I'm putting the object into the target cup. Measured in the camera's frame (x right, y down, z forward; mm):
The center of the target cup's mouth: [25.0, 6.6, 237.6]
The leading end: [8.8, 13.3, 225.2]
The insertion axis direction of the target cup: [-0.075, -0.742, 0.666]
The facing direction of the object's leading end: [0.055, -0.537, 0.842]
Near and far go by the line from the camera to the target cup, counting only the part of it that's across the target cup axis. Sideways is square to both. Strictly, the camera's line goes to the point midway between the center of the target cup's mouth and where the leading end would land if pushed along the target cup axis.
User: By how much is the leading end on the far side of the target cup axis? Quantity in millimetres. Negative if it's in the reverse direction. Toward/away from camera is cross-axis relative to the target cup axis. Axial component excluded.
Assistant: -7
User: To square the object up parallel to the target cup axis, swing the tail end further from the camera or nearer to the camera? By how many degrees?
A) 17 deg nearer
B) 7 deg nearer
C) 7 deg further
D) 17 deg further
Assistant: D
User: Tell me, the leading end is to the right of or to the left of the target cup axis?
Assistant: Left
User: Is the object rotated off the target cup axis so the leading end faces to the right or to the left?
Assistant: Right
